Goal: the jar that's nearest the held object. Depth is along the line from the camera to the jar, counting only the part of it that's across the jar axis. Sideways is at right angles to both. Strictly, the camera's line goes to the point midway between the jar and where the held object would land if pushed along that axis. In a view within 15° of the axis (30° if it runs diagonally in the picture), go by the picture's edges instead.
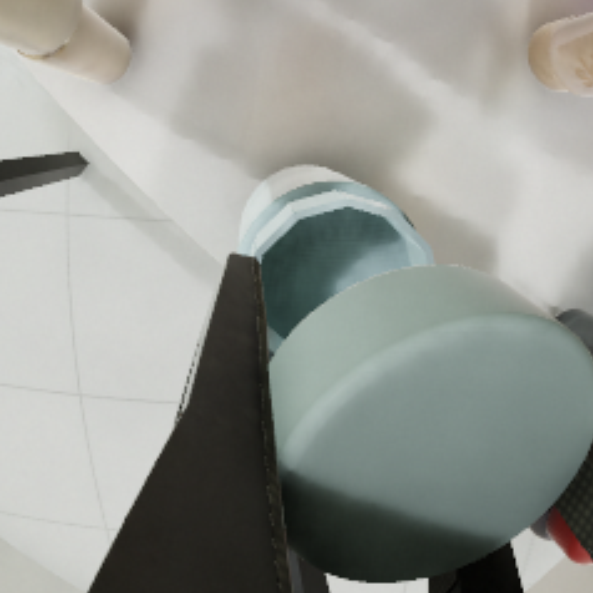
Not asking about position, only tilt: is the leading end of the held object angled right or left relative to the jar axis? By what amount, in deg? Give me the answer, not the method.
Left, 1 degree
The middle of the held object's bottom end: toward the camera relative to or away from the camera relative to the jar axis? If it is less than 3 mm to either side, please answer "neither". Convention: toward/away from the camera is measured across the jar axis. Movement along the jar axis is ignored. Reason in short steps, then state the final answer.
Leading end at (408, 402), jar at (344, 299)
Gap along the axis ≈ 27.4 mm
Pushed straight on, it lands at (364, 331)
Its miss has a component of 37.9 px away from the camera
Scale that way ≈ 5.08 px/mm
Offset = 37.9 / 5.08 = 7.5 mm
Answer: Away
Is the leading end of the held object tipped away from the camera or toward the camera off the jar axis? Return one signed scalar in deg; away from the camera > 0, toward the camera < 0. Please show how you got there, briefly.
If it were straight, the held object would be seen about 34° from end-on
It's seen about 43° from end-on
Its back end leans 43 - 34 = 9° away from the camera, so its leading end points toward the camera
Answer: -9
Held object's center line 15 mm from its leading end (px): (455, 474)
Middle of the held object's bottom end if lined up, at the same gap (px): (382, 362)
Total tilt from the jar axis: 9 degrees
